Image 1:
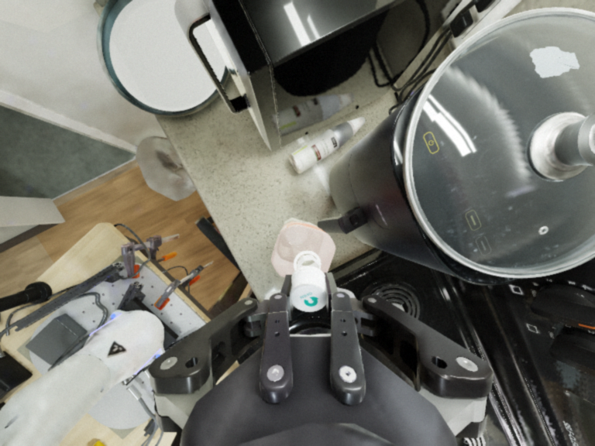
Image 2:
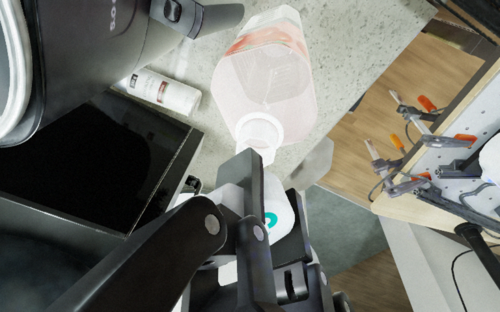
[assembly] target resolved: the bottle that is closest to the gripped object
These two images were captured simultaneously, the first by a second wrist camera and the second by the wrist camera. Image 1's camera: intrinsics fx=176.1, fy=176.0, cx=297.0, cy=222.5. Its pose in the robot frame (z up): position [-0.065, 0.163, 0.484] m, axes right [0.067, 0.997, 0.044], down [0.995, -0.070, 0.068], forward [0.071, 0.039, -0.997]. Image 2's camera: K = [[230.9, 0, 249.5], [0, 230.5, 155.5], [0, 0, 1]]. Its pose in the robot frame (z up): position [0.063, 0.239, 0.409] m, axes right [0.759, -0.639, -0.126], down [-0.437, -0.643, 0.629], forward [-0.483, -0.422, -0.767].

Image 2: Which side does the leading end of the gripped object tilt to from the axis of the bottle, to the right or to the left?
left
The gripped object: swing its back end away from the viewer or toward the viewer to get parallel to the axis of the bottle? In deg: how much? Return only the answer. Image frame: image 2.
away, 9 deg
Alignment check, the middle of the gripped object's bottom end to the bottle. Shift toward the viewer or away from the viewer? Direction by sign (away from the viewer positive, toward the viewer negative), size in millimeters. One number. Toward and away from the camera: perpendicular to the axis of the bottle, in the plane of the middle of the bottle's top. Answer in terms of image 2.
-3.4
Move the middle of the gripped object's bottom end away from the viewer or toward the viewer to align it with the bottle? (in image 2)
toward
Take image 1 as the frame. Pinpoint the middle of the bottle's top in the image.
[309, 269]
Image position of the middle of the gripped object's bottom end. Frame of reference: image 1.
[308, 280]
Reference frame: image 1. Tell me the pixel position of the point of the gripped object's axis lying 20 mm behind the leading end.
[309, 296]
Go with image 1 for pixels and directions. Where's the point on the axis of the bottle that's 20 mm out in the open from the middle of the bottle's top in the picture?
[311, 276]
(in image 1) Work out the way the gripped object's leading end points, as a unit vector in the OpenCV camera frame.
[0.03, -0.37, 0.93]
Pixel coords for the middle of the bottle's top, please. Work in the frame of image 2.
[255, 153]
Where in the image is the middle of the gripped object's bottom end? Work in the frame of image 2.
[252, 194]
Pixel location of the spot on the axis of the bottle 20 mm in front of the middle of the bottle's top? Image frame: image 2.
[251, 176]
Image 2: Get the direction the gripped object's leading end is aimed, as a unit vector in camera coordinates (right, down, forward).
[-0.17, -0.52, 0.83]
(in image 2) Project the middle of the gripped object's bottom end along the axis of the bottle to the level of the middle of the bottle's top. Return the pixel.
[258, 158]
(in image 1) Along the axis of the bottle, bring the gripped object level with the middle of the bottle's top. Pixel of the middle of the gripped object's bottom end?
[305, 269]
